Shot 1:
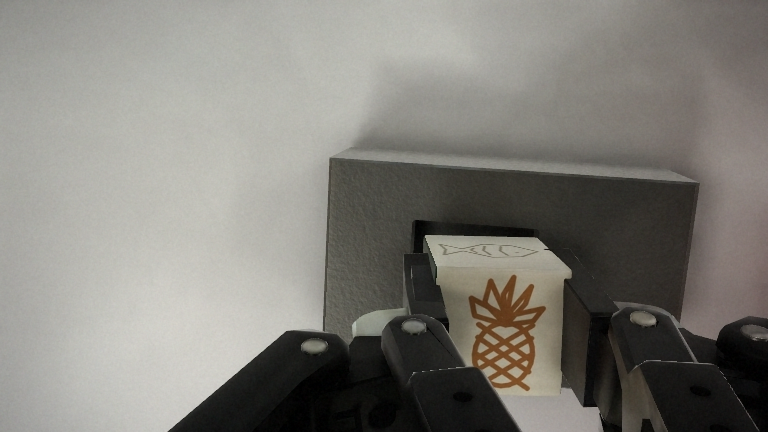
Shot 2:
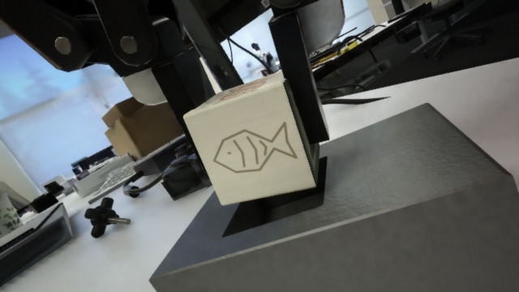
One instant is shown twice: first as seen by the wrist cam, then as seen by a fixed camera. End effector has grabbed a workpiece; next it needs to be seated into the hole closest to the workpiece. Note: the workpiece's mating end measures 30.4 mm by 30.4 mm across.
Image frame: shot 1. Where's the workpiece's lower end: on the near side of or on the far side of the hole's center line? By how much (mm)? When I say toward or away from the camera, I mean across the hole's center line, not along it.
near side, 0.4 mm
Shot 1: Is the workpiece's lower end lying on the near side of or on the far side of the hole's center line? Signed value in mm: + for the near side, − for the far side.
0.4
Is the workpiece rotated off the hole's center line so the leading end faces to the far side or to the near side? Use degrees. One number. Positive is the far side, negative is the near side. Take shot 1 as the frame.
-1
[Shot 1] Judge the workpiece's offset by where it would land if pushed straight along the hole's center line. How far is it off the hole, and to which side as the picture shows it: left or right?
1.9 mm to the right
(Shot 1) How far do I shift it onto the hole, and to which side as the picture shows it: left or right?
1.9 mm to the left
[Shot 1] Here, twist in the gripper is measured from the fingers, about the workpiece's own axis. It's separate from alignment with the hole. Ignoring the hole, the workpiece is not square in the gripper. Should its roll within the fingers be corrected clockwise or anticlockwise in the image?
Anticlockwise
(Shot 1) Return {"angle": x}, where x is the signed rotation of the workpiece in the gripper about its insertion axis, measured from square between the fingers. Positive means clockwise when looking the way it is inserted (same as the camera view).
{"angle": 2}
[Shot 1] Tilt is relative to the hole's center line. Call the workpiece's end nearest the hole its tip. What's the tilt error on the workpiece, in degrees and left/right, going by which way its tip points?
9° left
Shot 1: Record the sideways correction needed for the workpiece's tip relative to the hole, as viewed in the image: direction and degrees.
Right, 9°
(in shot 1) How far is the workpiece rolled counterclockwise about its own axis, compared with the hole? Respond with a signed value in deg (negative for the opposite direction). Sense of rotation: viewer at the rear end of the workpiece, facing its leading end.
1
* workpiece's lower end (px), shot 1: [477, 290]
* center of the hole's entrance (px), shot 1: [470, 285]
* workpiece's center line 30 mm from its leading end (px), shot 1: [500, 331]
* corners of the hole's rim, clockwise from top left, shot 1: [412, 219], [539, 229], [527, 350], [404, 338]
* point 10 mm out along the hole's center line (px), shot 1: [470, 296]
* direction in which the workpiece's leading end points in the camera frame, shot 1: [-0.04, -0.20, 0.98]
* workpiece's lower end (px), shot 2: [275, 174]
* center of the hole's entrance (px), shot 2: [278, 193]
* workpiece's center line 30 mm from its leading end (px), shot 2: [245, 90]
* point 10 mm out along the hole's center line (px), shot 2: [265, 168]
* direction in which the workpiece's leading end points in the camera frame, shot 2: [0.33, 0.90, 0.29]
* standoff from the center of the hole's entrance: 6.5 mm
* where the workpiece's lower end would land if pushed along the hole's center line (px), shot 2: [283, 190]
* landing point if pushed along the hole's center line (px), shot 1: [477, 284]
